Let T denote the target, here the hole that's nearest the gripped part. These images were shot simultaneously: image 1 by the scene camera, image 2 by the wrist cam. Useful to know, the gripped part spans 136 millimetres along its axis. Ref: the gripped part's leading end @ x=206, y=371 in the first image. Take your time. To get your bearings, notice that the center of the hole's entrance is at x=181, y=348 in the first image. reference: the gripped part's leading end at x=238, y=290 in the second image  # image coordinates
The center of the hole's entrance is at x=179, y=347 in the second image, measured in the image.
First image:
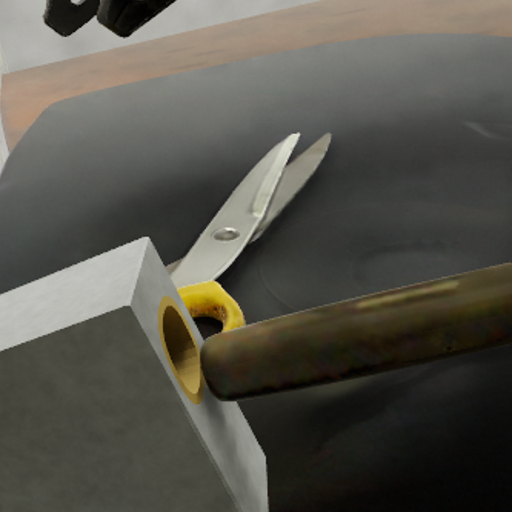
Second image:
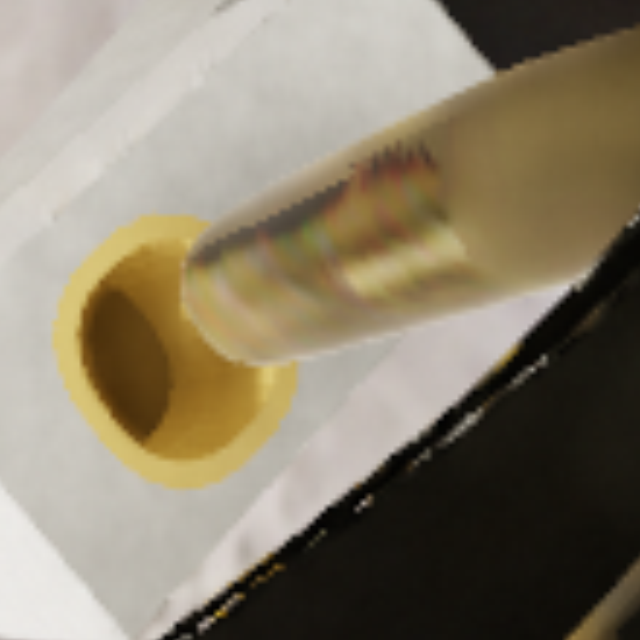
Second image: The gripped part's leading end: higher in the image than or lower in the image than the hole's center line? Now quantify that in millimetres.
Higher, 2.9 mm
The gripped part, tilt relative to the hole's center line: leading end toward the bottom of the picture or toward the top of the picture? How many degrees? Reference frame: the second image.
Down, 1.6°
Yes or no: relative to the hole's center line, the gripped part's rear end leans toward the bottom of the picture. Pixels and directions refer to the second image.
No
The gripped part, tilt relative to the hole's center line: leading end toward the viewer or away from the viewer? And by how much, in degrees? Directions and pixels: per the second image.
Toward, 4.2°
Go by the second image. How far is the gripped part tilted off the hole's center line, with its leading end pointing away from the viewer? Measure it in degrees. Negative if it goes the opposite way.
-4.2
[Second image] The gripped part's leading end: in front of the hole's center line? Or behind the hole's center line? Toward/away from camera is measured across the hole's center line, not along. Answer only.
Behind
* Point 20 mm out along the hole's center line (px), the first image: x=292, y=311
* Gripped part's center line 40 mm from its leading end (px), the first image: x=453, y=315
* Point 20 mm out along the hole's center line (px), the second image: x=273, y=323
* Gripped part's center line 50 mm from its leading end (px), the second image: x=576, y=164
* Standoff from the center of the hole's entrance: 1.8 mm
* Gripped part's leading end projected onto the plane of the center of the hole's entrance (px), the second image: x=229, y=293
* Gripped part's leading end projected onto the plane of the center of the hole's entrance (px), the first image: x=196, y=374
